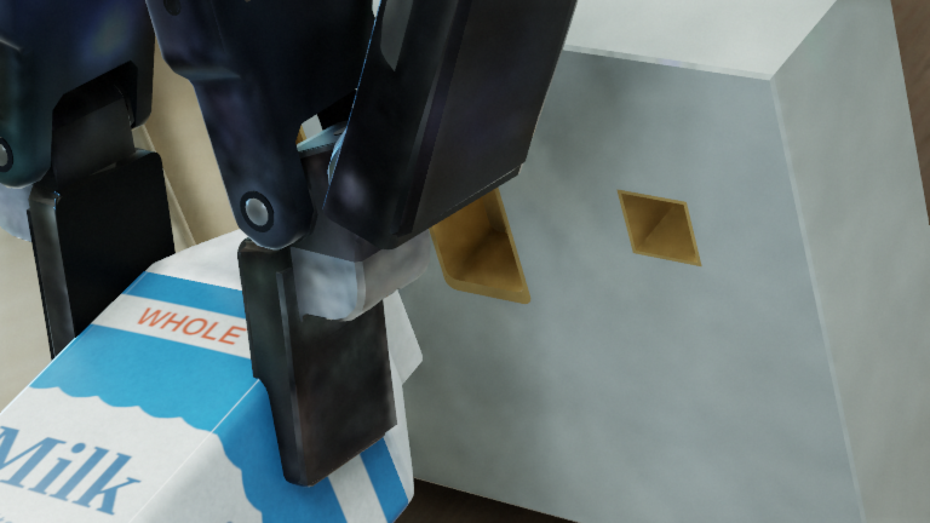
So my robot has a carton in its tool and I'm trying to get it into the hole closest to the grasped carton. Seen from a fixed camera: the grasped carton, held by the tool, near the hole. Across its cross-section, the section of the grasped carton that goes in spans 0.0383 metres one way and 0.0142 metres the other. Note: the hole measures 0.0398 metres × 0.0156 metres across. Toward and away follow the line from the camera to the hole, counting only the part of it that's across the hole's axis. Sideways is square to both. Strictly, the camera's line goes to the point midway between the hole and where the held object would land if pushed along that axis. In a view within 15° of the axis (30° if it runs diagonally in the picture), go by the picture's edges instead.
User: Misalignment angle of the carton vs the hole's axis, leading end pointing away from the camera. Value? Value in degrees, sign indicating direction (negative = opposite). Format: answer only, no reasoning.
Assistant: -1

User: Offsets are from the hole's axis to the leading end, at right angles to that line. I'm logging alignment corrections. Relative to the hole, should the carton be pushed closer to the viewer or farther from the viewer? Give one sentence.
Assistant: It should be pushed closer to the viewer.

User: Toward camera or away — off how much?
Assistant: 3 mm away from the camera.

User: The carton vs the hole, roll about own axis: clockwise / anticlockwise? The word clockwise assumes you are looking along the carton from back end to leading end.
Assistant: Anticlockwise

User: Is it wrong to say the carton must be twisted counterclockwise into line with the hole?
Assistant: Yes
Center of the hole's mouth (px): (457, 189)
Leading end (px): (385, 268)
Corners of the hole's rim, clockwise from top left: (386, 81), (467, 94), (525, 294), (448, 277)
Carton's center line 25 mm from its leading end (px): (292, 369)
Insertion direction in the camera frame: [0.54, -0.60, 0.59]
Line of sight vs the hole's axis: 53 degrees
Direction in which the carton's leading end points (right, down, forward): [0.54, -0.61, 0.57]
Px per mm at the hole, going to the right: 6.3
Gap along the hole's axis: 0.019 m
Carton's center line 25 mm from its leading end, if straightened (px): (293, 367)
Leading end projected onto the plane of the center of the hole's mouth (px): (450, 197)
